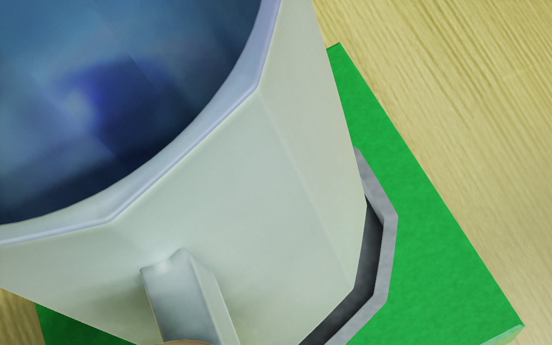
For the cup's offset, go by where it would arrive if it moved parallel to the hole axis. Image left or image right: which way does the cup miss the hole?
Image left

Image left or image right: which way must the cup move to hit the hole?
Image right

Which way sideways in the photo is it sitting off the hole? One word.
left

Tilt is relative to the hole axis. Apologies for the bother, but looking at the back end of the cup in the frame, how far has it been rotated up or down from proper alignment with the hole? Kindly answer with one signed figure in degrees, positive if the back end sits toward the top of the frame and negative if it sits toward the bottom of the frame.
+2°

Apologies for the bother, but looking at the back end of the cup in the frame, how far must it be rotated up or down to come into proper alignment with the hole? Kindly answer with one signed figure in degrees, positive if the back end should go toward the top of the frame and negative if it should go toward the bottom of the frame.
-2°

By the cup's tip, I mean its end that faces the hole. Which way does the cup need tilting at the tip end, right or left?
Left

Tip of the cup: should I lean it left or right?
Left.

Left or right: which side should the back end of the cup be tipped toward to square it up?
Right

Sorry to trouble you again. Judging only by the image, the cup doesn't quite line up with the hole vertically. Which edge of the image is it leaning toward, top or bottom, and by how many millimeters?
Bottom, 8 mm

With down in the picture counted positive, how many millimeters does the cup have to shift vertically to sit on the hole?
-8 mm
